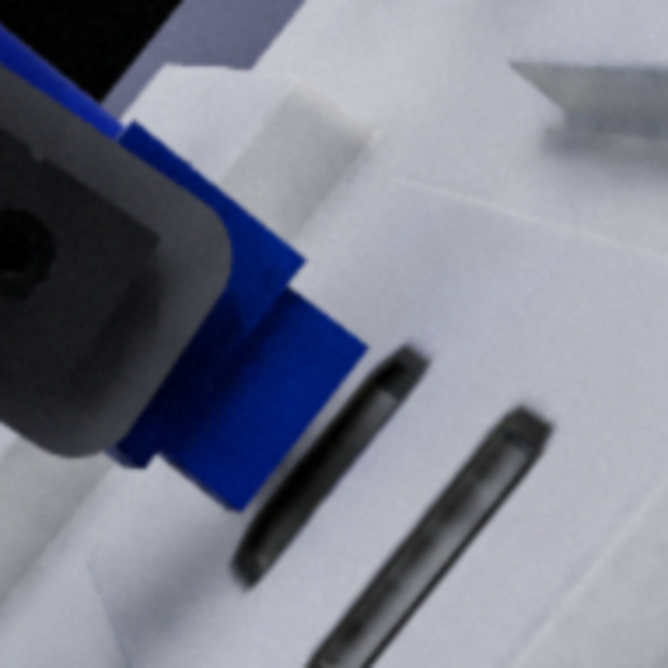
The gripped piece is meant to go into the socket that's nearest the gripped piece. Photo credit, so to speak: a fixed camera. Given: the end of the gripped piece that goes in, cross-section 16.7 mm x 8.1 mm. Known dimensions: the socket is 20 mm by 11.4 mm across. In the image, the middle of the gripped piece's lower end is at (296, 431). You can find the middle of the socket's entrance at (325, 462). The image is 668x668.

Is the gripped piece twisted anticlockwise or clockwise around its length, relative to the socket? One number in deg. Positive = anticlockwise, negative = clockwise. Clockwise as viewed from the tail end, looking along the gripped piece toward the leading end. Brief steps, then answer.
Across its leading end, its midline runs from (233, 513) to (358, 349)
Matched to the socket, that would run from (231, 512) to (361, 350)
So it's rolled about 9° anticlockwise
Final answer: 9
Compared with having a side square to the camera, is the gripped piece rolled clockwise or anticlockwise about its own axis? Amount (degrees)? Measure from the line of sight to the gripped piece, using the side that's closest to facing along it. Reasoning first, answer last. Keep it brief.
Across its leading end, its midline runs from (233, 513) to (358, 349)
Square to the camera, that would run from (231, 512) to (361, 349)
So it's rolled about 8° anticlockwise
Final answer: Anticlockwise, 8 degrees
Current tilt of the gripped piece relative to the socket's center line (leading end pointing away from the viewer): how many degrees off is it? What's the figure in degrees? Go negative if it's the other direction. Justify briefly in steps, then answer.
Leading end at (296, 431)
10 mm back along its center line: (199, 353)
If it were straight, that would be at (199, 355)
The difference has a component of 1.6 px away from the viewer
At about 2.2 px/mm, that's 1.6 / 2.2 = 0.7 mm
Its tail end leans asin(0.7 / 10) = 4° that way, so its leading end points toward the viewer
Final answer: -4
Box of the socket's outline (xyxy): [246, 362, 413, 572]
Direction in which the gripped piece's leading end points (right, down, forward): [0.78, 0.62, 0.11]
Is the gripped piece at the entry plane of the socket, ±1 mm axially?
No
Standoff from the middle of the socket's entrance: 3.7 mm
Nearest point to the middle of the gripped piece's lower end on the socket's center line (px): (290, 434)
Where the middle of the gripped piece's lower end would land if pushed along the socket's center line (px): (331, 458)
